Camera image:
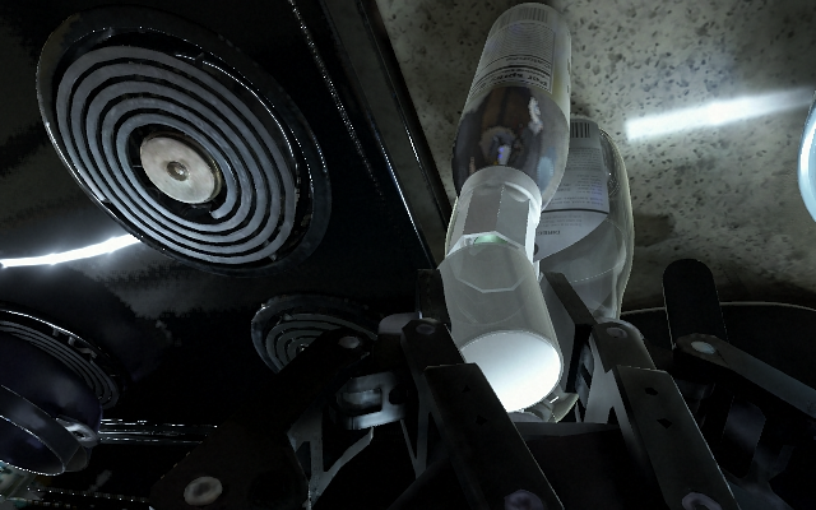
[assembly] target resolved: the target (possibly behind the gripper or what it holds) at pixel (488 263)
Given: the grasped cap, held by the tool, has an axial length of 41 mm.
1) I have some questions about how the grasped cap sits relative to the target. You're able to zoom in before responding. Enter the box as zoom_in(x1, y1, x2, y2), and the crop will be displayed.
zoom_in(380, 200, 650, 470)
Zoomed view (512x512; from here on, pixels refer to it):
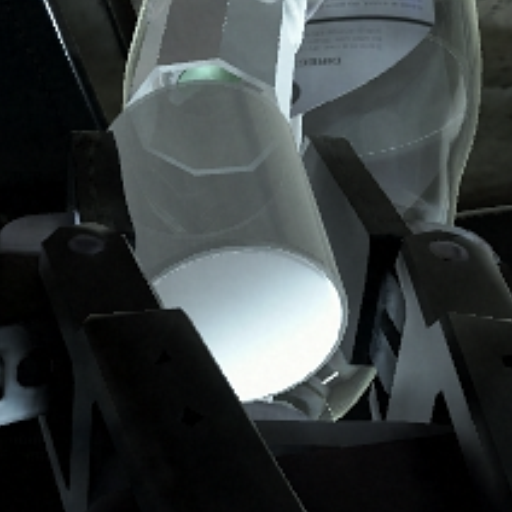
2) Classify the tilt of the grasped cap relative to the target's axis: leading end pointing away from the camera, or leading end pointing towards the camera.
Away
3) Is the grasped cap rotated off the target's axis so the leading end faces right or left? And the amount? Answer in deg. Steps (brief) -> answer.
Leading end at [196, 163]
30 mm back along its center line: [223, 279]
If it were straight, that would be at [172, 296]
The difference has a component of 46.9 px right
At about 6.48 px/mm, that's 46.9 / 6.48 = 7.2 mm
Its tail end leans asin(7.2 / 30) = 14° that way, so its leading end points left
Answer: 14 deg left
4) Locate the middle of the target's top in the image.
[205, 119]
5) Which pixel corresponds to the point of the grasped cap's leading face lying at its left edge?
[97, 159]
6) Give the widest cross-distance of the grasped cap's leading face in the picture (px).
200
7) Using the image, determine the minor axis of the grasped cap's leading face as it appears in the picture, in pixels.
157
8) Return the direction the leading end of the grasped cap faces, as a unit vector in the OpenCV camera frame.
[-0.02, -0.55, 0.84]
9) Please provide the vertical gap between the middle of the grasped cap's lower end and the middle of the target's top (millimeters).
10.0
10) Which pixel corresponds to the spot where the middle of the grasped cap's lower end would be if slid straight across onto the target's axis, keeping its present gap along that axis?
[199, 157]
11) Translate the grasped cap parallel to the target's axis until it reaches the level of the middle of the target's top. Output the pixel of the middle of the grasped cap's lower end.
[202, 126]
